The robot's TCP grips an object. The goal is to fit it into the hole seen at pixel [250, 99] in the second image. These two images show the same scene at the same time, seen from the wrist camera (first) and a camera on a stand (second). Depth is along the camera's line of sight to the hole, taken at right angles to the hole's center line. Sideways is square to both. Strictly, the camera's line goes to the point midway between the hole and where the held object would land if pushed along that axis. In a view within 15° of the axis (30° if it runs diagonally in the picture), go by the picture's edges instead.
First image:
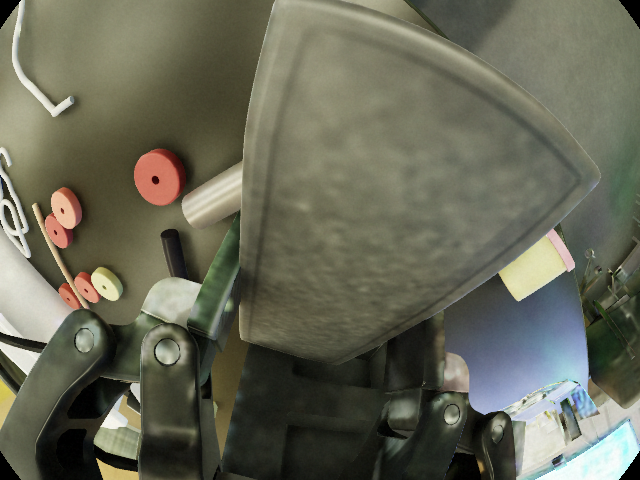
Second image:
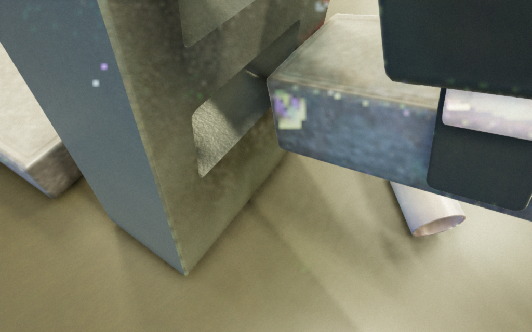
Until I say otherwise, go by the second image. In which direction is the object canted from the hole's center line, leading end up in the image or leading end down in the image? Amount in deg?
down, 15°
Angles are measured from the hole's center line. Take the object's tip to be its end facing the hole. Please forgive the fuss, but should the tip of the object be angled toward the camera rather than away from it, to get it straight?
Yes
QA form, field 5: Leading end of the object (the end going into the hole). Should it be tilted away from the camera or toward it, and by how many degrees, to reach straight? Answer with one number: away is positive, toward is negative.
-14°
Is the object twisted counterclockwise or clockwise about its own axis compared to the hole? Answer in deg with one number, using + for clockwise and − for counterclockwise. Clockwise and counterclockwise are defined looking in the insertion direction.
2
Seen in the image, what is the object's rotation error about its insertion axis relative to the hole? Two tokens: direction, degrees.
clockwise 2
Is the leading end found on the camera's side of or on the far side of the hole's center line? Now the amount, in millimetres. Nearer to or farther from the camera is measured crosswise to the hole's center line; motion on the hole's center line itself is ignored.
far side, 25.9 mm
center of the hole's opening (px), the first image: (344, 358)
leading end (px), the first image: (295, 327)
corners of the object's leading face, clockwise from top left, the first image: (256, 288), (345, 314), (337, 366), (239, 340)
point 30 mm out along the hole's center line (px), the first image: (370, 324)
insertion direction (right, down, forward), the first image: [-0.33, 0.79, 0.51]
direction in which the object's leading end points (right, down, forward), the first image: [-0.27, 0.57, 0.78]
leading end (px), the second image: (305, 79)
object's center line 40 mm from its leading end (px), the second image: (417, 97)
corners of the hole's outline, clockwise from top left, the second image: (191, 113), (301, 16), (287, 89), (199, 182)
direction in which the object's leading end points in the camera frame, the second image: [-0.82, -0.27, 0.51]
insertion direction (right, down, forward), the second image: [-0.83, -0.51, 0.25]
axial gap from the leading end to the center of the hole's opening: 5.4 mm
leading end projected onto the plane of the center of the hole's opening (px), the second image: (293, 72)
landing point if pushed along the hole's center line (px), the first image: (292, 333)
